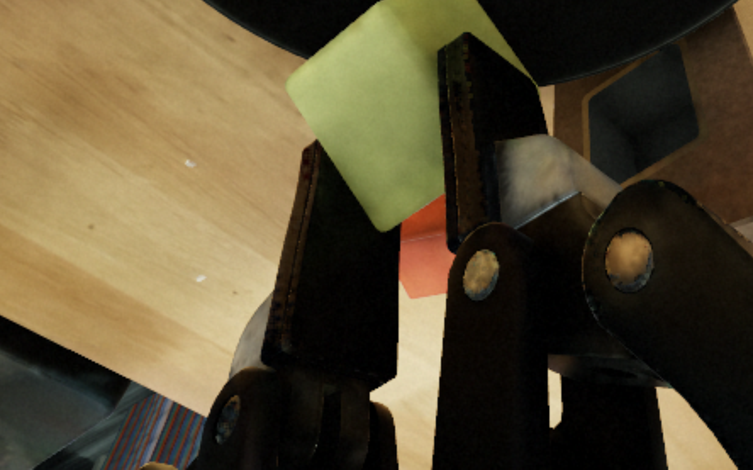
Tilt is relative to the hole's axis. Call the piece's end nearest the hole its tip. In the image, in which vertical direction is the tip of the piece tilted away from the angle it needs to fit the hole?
Down
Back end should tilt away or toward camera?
toward
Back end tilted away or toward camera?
away
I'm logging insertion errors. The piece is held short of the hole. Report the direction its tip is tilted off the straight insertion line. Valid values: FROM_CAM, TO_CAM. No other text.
TO_CAM
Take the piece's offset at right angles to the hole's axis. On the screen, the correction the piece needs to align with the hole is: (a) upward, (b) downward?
(a) upward
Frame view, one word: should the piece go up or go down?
up
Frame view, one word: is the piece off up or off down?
down
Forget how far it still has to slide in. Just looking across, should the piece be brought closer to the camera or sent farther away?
farther away
